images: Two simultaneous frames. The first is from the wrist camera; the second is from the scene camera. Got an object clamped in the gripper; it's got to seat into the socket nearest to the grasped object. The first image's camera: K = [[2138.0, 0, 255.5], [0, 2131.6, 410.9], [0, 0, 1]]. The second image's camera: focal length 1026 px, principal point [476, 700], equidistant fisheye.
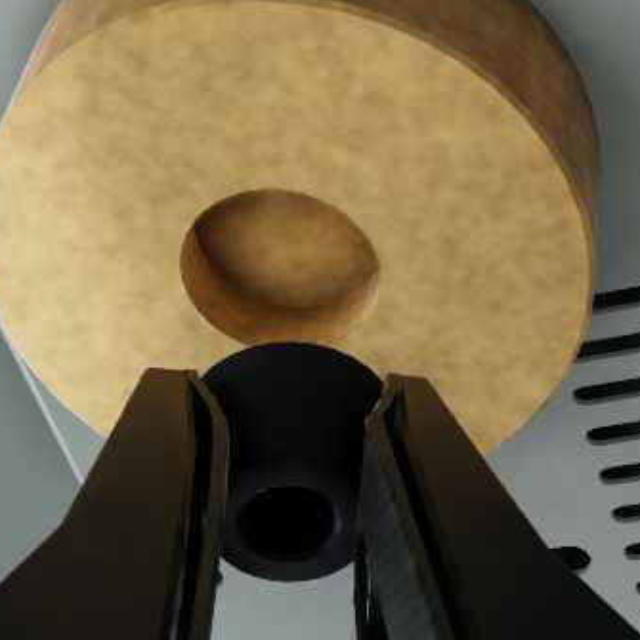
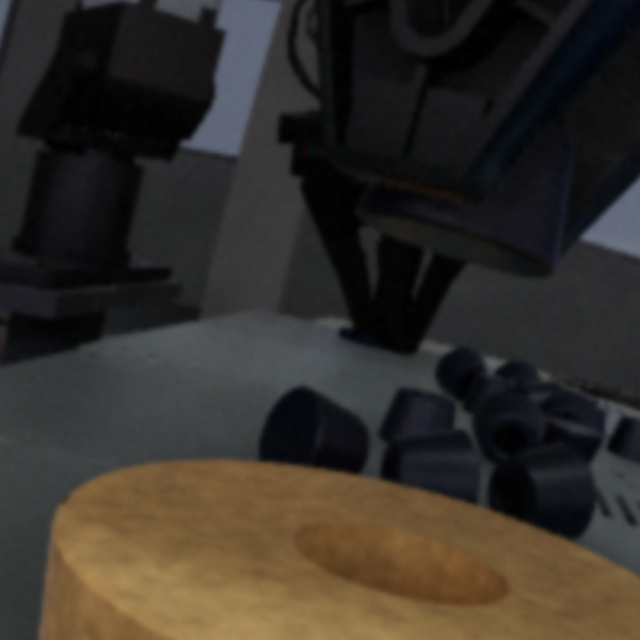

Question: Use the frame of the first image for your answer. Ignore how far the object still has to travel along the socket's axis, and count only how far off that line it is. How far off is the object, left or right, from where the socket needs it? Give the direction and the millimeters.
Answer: 4 mm right
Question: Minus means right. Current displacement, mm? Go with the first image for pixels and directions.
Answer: -4 mm
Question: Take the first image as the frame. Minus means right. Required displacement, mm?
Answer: 4 mm
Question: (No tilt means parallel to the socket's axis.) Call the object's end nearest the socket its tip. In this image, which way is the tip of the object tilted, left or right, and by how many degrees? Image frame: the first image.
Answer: Left, 7 degrees
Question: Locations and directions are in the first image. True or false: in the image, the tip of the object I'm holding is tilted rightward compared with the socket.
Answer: False
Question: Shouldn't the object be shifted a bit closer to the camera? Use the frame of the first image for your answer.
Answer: No
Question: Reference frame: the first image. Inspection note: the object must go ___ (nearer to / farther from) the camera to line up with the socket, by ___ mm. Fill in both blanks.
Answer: Farther from, 6 mm
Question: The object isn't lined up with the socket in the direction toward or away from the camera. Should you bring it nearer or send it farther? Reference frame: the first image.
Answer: Farther
